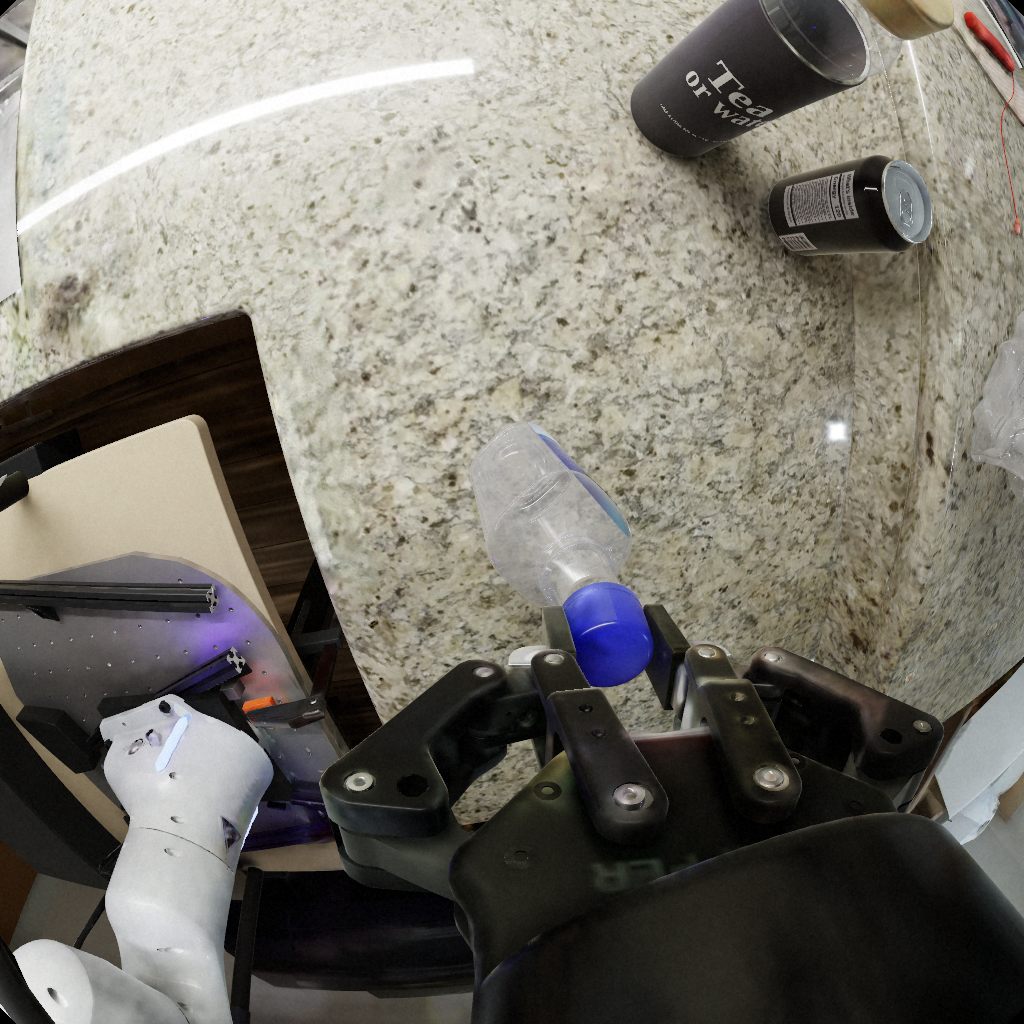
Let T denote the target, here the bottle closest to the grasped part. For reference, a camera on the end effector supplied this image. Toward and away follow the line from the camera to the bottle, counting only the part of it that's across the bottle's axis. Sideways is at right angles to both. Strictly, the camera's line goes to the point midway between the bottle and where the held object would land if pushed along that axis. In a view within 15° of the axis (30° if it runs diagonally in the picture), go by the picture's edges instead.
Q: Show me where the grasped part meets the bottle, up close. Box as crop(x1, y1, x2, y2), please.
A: crop(550, 540, 680, 670)
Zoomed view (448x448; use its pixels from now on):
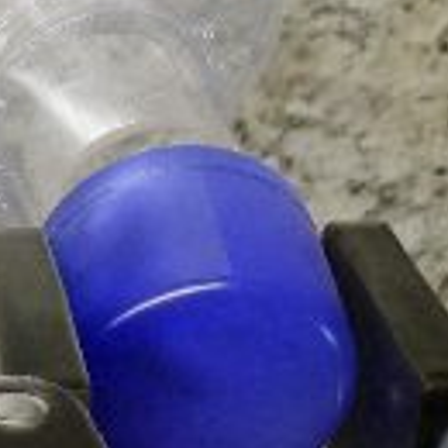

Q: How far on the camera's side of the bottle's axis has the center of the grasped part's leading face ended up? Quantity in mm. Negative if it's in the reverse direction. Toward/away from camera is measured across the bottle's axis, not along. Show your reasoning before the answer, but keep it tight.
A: Leading end at [173, 266], bottle at [150, 214]
Gap along the axis ≈ 12.2 mm
Pushed straight on, it lands at [140, 205]
Its miss has a component of 12.2 px toward the camera
Scale that way ≈ 7.1 px/mm
Offset = 12.2 / 7.1 = 1.7 mm
=> +1.7

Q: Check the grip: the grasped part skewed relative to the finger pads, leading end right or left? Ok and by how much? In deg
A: 0°

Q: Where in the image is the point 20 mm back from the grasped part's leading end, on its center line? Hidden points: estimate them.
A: [204, 388]

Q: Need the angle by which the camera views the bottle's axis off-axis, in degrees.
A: 37°

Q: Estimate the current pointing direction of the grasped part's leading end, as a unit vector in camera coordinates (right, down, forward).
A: [0.00, -0.41, 0.91]

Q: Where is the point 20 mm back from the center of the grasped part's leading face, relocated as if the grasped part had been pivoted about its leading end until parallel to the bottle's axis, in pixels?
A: [235, 380]
